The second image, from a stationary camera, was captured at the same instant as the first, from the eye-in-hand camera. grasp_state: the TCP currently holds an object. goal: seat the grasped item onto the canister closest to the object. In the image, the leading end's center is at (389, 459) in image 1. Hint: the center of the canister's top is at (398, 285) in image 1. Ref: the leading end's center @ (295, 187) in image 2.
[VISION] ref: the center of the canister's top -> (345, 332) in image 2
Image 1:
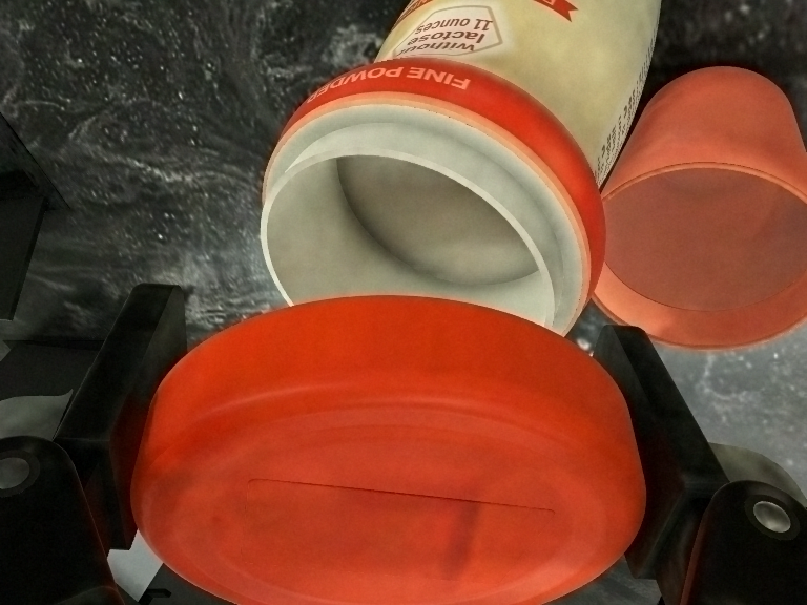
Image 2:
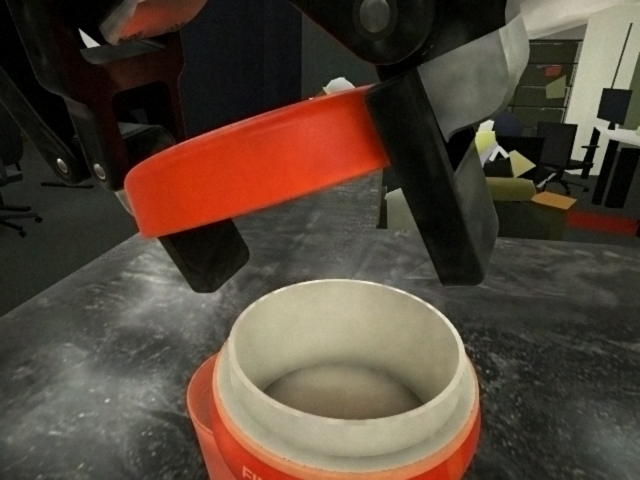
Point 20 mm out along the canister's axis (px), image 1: (360, 354)
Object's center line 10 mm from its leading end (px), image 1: (389, 518)
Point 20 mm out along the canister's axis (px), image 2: (348, 268)
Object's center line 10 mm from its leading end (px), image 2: (282, 147)
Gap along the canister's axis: 40.4 mm
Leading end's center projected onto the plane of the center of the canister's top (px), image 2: (296, 323)
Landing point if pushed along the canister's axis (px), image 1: (465, 292)

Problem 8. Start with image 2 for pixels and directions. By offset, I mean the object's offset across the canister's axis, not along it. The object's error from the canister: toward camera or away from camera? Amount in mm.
Away from camera, 4.0 mm.

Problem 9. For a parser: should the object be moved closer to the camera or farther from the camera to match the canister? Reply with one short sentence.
It should be moved closer to the camera.

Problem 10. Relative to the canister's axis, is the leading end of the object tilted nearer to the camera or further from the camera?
Nearer

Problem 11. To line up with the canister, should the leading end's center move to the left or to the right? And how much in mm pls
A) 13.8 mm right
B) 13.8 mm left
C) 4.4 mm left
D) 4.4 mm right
A

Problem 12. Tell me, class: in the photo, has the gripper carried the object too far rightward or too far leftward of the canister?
It has carried it too far leftward.

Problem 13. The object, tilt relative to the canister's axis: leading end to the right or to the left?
Right

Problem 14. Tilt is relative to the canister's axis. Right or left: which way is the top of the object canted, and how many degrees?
Left, 19 degrees
